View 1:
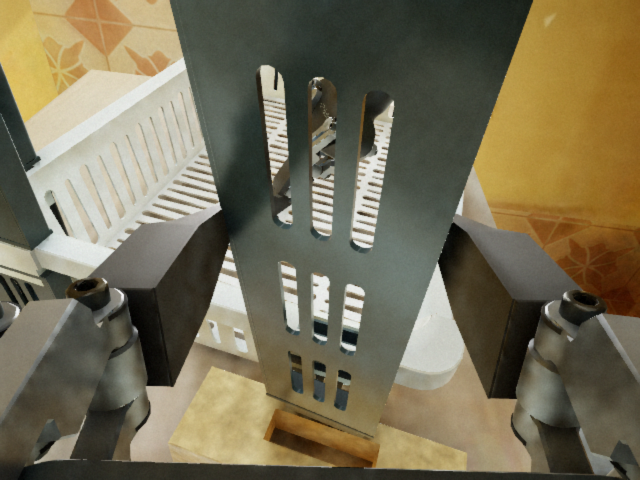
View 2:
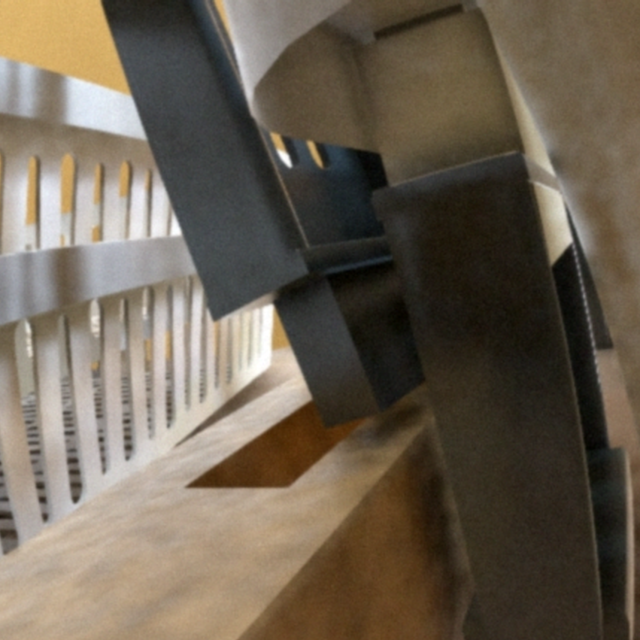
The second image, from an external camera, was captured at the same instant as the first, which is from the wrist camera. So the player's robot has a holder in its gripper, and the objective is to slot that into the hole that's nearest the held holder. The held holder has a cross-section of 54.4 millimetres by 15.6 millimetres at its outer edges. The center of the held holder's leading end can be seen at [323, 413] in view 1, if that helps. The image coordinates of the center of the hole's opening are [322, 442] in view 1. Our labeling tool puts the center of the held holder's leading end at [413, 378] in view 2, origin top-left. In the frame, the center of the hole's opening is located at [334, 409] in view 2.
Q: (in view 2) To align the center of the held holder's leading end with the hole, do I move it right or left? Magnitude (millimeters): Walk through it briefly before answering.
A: Bottom at [413, 378], hole at [334, 409]
Gap along the axis ≈ 2.7 mm
Pushed straight in, it lands at [416, 395]
Its miss has a component of 83.8 px right
Scale that way ≈ 6.33 px/mm
Offset = 83.8 / 6.33 = 13.2 mm
So: left, 13.2 mm
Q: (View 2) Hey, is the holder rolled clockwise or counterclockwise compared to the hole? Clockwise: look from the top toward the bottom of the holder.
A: clockwise
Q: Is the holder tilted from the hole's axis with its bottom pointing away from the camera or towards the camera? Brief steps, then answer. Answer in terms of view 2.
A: If it were straight, the holder would be seen about 76° from end-on
It's seen about 82° from end-on
Its top leans 82 - 76 = 6° away from the camera, so its bottom points towards the camera
So: towards
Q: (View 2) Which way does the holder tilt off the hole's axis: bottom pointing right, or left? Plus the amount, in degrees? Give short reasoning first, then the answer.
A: Bottom at [413, 378]
30 mm back along its center line: [340, 199]
If it were straight, that would be at [370, 186]
The difference has a component of 30.3 px left
At about 6.67 px/mm, that's 30.3 / 6.67 = 4.5 mm
Its top leans asin(4.5 / 30) = 9° that way, so its bottom points right
So: right, 9 deg
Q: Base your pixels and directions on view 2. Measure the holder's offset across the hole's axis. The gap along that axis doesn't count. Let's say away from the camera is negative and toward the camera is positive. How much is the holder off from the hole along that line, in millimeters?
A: +2.9 mm
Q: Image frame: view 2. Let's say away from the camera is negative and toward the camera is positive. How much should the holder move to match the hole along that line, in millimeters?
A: -2.9 mm
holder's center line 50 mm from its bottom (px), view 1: [325, 375]
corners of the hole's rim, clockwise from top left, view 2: [182, 488], [359, 367], [435, 358], [288, 487]
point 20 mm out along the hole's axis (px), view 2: [303, 288]
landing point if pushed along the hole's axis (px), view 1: [323, 415]
